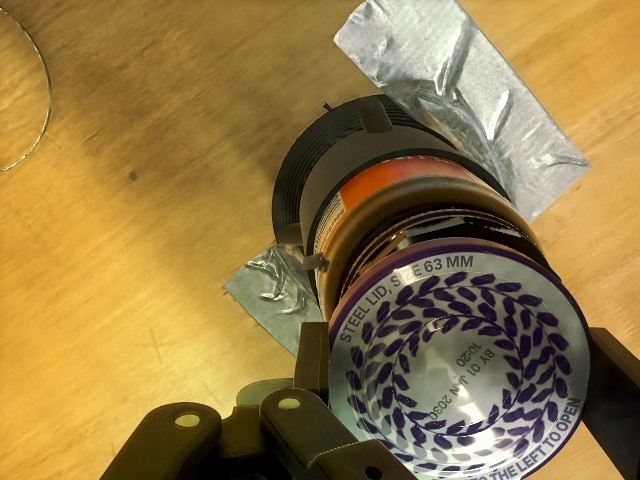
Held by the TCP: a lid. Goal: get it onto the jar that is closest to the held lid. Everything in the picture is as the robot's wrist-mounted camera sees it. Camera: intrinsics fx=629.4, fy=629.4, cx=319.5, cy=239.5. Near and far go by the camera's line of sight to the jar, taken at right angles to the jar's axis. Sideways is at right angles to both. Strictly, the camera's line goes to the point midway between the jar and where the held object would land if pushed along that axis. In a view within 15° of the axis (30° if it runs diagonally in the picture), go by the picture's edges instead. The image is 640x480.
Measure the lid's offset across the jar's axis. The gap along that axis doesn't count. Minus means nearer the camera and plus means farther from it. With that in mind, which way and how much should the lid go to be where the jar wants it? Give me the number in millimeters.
-2.9 mm

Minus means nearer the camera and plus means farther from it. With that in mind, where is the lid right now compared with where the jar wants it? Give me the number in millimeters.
+2.9 mm

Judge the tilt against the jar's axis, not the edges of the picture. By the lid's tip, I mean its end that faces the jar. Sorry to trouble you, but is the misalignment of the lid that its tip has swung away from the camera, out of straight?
Yes

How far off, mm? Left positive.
5.1 mm
